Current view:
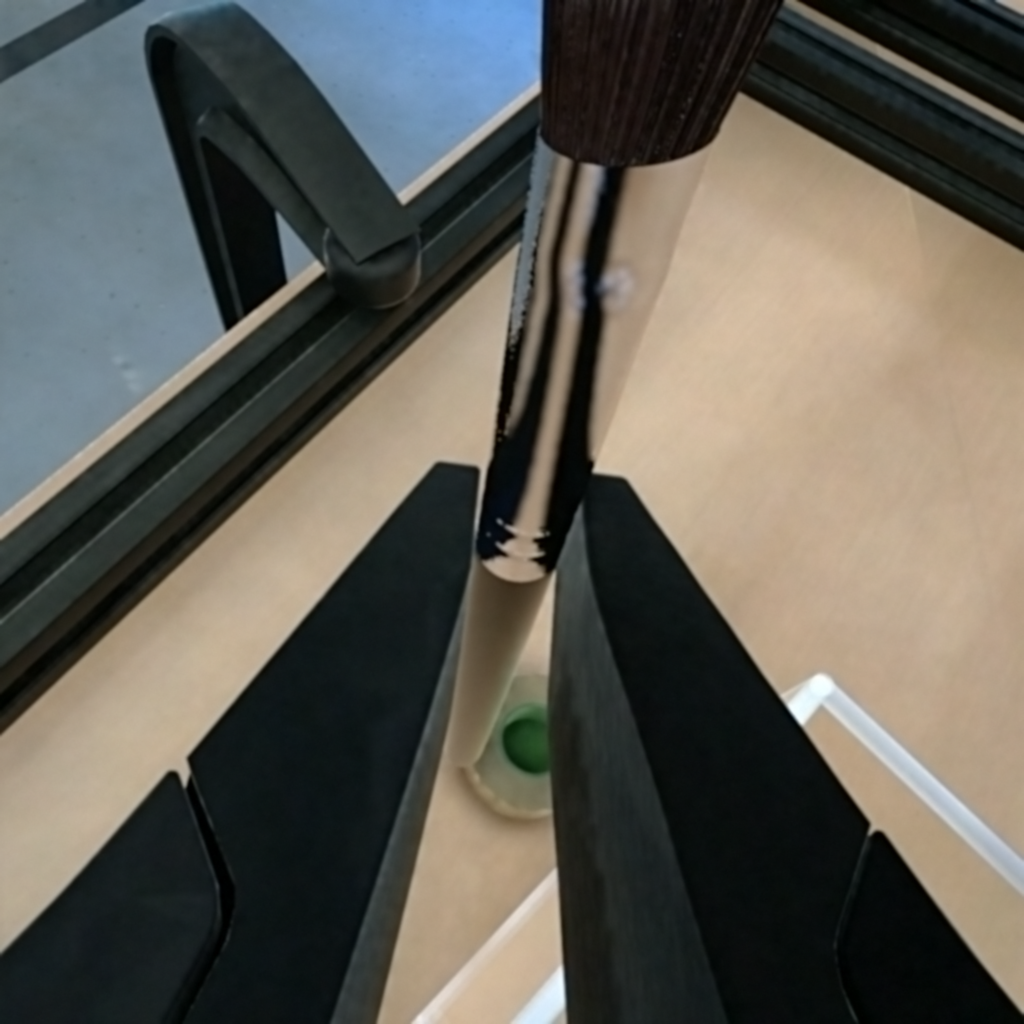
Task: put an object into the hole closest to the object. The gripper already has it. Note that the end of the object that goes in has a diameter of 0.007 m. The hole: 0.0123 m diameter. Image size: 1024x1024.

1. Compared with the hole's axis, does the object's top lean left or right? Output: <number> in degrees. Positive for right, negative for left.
0

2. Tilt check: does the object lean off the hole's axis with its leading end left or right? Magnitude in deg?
0°

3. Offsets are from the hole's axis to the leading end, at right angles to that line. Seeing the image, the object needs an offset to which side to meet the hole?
The right

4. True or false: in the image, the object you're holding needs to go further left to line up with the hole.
False

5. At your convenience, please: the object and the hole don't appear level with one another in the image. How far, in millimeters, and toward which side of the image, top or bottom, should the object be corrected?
Toward the top, 3 mm

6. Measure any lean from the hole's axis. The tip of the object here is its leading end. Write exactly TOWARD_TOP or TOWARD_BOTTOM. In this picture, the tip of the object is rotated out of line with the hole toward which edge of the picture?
TOWARD_BOTTOM

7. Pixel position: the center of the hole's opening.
(534, 739)

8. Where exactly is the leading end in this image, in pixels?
(462, 749)

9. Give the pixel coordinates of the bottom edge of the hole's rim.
(535, 773)

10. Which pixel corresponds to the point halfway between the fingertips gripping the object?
(521, 520)

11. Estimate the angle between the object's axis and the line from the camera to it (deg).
12

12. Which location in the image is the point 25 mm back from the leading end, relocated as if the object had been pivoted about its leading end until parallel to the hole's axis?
(473, 719)

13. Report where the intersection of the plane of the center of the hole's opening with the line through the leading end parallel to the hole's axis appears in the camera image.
(460, 753)
